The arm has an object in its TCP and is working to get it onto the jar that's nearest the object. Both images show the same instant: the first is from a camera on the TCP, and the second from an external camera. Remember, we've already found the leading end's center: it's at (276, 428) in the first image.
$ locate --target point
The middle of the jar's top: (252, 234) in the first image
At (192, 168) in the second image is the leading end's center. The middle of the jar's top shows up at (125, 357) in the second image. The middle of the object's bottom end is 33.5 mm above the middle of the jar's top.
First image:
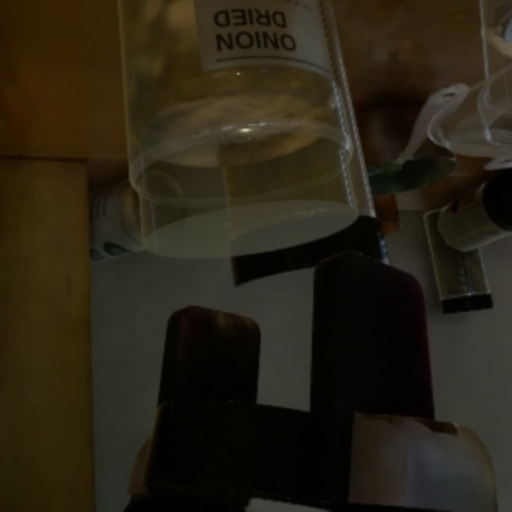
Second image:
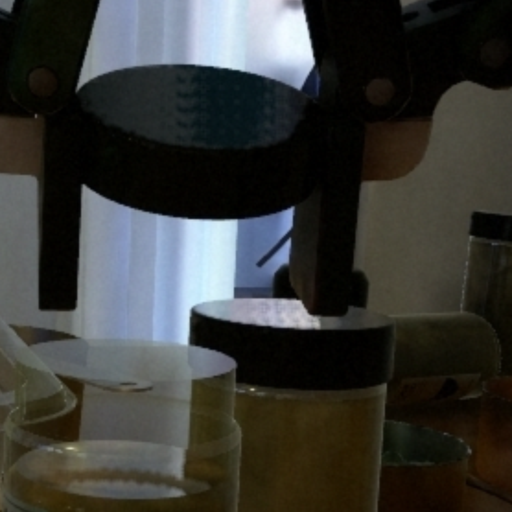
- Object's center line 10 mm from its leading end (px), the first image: (268, 490)
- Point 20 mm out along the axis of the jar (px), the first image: (267, 349)
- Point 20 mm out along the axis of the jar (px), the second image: (130, 245)
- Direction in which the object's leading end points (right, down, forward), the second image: [-0.05, 0.88, 0.48]
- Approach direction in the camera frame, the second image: [-0.04, 0.99, 0.14]
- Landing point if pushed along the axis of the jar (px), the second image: (182, 350)
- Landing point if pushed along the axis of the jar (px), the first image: (252, 249)
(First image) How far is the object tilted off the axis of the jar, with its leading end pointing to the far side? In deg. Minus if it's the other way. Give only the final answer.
+13
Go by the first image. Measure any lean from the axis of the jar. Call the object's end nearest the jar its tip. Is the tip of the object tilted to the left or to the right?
The tip is tilted to the right.
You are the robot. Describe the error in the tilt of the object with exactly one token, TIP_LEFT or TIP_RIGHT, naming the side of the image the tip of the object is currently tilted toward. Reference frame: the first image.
TIP_RIGHT
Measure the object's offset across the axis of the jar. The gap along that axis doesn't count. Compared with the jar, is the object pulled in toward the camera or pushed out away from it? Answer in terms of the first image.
Pushed out
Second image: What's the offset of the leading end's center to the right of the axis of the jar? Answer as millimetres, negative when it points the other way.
+10.4
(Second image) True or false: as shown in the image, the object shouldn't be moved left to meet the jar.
False
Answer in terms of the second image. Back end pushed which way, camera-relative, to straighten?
Away from the camera.
